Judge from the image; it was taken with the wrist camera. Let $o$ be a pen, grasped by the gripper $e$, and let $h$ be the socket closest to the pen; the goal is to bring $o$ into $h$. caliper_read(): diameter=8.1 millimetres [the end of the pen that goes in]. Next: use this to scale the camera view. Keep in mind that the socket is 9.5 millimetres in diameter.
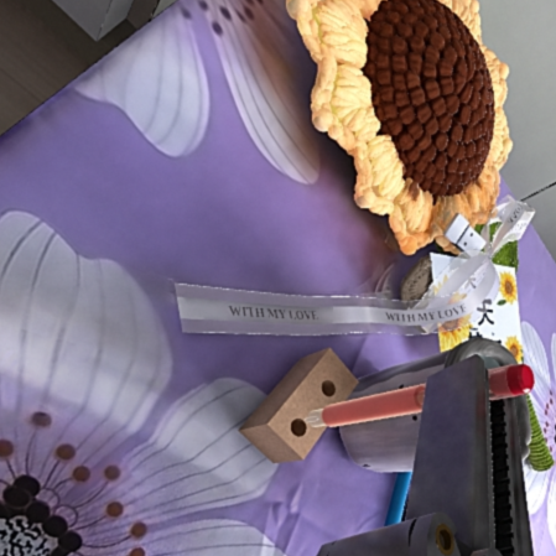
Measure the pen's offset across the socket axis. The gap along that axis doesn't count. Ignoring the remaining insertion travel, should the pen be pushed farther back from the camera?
Yes.
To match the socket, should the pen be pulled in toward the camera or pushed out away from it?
Pushed out
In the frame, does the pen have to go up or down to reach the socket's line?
It has to go down in the frame.
